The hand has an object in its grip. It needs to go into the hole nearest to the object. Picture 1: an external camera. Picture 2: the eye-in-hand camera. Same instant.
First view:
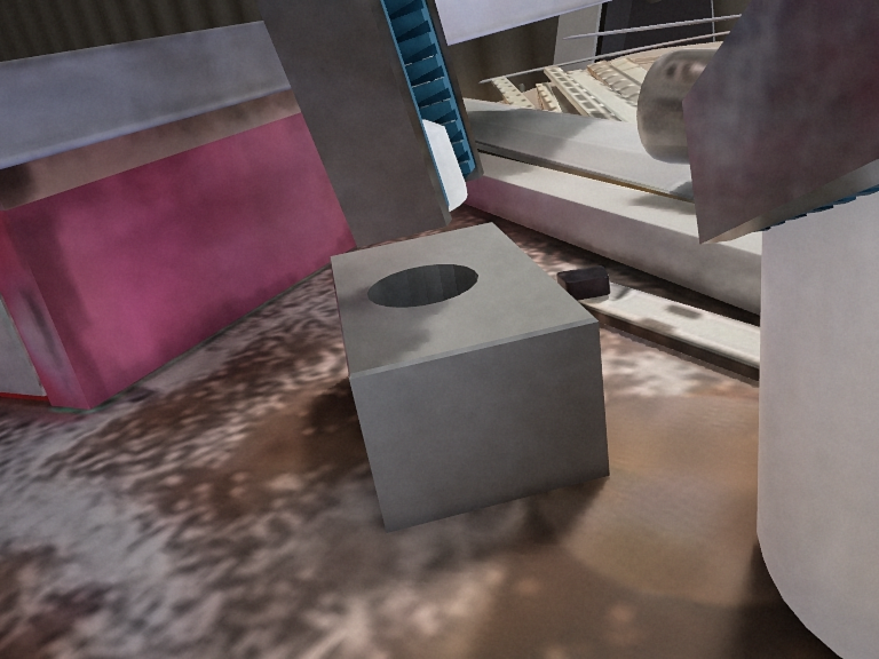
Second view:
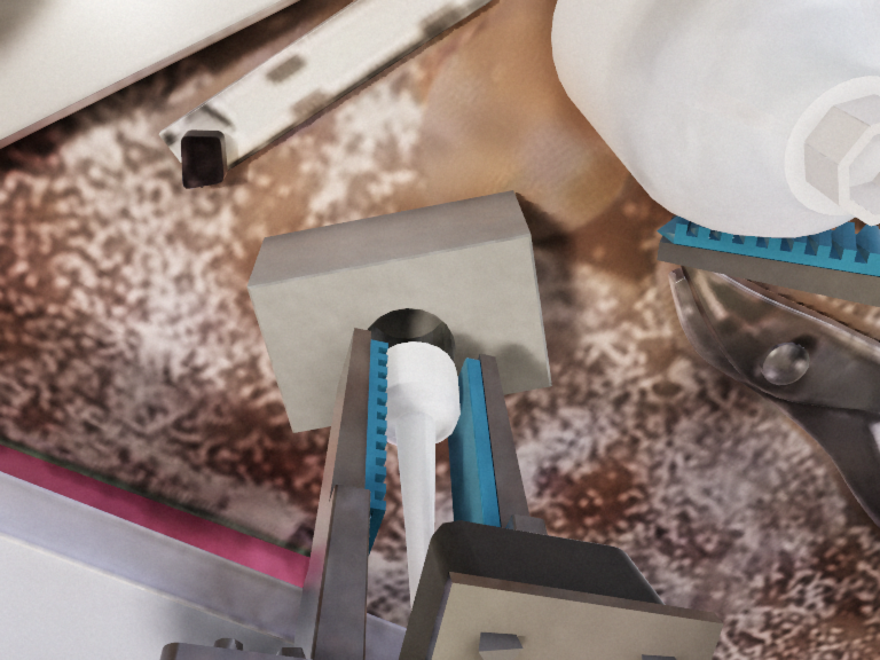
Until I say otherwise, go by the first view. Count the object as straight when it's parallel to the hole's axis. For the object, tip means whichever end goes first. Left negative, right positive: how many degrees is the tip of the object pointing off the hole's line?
10°
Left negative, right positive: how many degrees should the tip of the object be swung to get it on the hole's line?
-10°
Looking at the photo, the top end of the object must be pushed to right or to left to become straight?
right
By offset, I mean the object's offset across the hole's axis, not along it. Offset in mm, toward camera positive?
1 mm
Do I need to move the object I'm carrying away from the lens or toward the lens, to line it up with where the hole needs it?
I need to move it away from the lens.
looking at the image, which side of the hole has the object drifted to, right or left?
right
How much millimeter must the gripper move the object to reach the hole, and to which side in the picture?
2 mm to the left
